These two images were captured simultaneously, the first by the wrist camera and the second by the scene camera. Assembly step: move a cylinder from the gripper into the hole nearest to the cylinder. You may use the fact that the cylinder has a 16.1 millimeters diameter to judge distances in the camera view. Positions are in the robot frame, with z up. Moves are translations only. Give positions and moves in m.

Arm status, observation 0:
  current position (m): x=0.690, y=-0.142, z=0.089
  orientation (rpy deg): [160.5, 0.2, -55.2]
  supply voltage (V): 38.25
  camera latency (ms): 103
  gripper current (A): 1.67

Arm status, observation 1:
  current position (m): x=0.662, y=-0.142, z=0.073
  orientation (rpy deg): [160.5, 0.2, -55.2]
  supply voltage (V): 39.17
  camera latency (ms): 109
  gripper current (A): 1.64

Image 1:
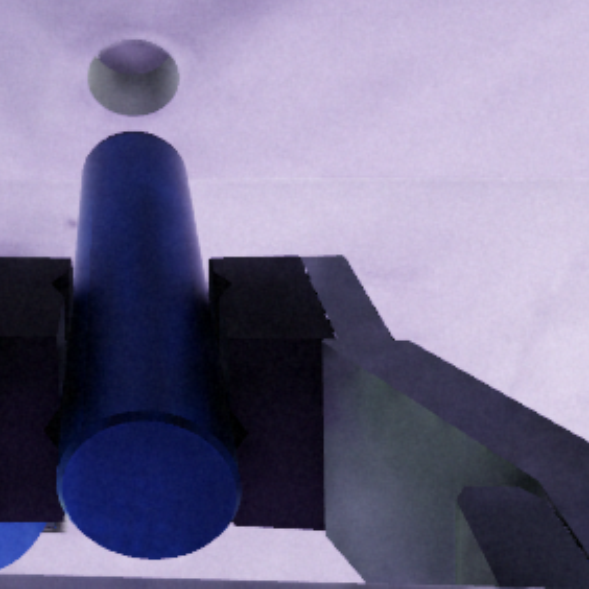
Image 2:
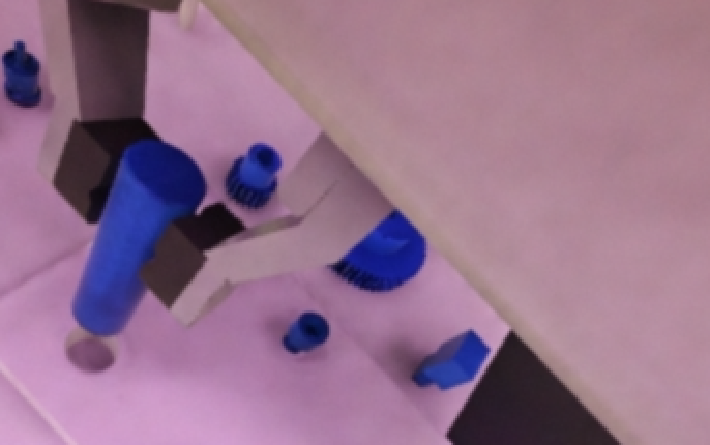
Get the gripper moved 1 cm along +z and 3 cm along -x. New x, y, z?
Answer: x=0.632, y=-0.142, z=0.083
